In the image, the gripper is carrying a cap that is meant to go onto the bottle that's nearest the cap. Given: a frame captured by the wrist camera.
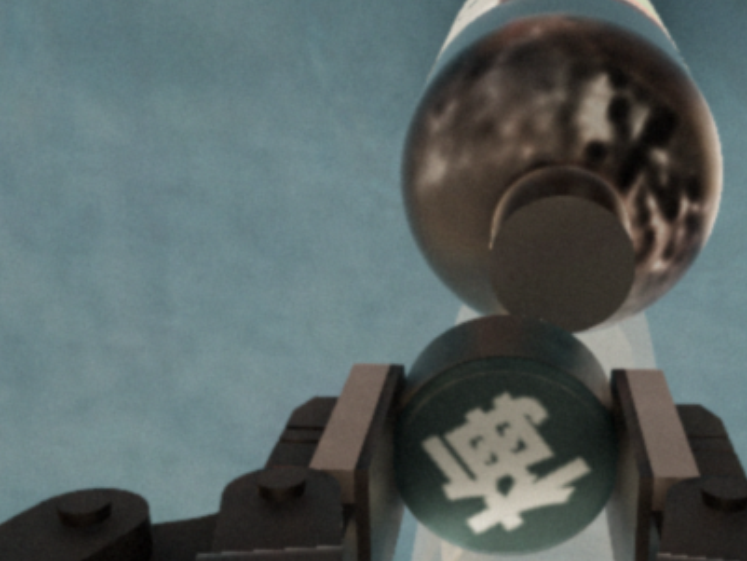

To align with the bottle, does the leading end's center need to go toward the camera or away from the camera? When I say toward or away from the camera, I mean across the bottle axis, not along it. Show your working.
Leading end at (506, 410), bottle at (562, 266)
Gap along the axis ≈ 33.0 mm
Pushed straight on, it lands at (513, 318)
Its miss has a component of 52.3 px away from the camera
Scale that way ≈ 5.64 px/mm
Offset = 52.3 / 5.64 = 9.3 mm
Final answer: toward
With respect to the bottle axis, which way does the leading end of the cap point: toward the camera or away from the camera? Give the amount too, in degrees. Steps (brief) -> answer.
If it were straight, the cap would be seen about 28° from end-on
It's seen about 28° from end-on
Its back end leans 28 - 28 = 0°
Final answer: 0°
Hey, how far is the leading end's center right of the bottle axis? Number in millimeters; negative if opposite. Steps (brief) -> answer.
Leading end at (506, 410), bottle at (562, 266)
Gap along the axis ≈ 33.0 mm
Pushed straight on, it lands at (513, 318)
Its miss has a component of 48.0 px left
Scale that way ≈ 6.08 px/mm
Offset = 48.0 / 6.08 = 7.9 mm
Final answer: -7.9
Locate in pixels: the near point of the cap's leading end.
(507, 313)
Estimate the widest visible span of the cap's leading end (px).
212
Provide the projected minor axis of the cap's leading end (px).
186
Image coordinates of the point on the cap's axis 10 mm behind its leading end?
(505, 446)
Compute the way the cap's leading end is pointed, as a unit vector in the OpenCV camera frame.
[0.03, -0.42, 0.91]
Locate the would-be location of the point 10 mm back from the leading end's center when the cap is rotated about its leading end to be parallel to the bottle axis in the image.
(504, 445)
